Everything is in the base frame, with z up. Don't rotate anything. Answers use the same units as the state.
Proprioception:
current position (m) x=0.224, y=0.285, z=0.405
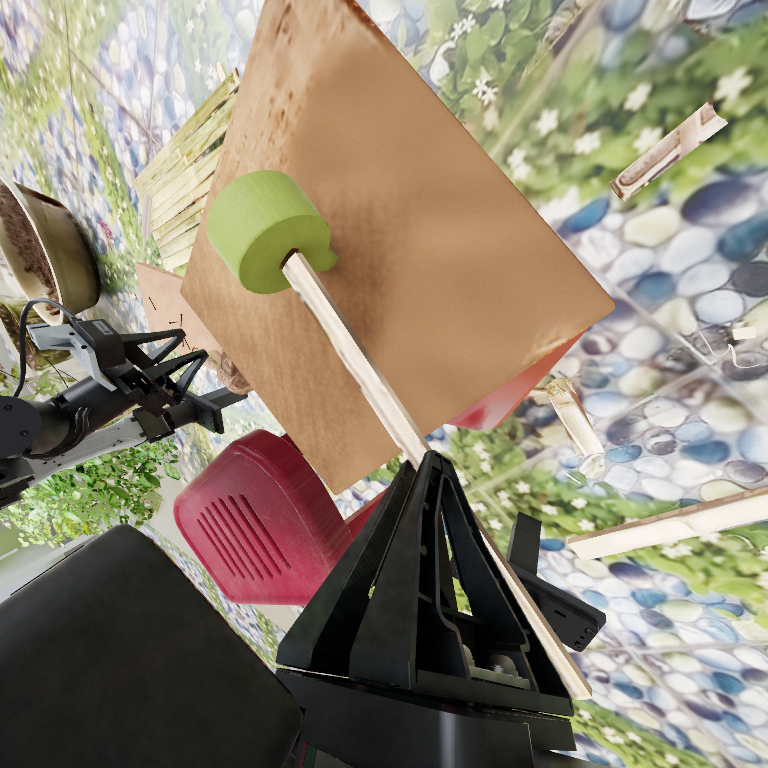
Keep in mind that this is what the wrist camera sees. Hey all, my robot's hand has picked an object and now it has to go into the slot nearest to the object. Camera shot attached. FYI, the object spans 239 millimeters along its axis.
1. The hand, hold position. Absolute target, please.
x=0.224, y=0.285, z=0.405
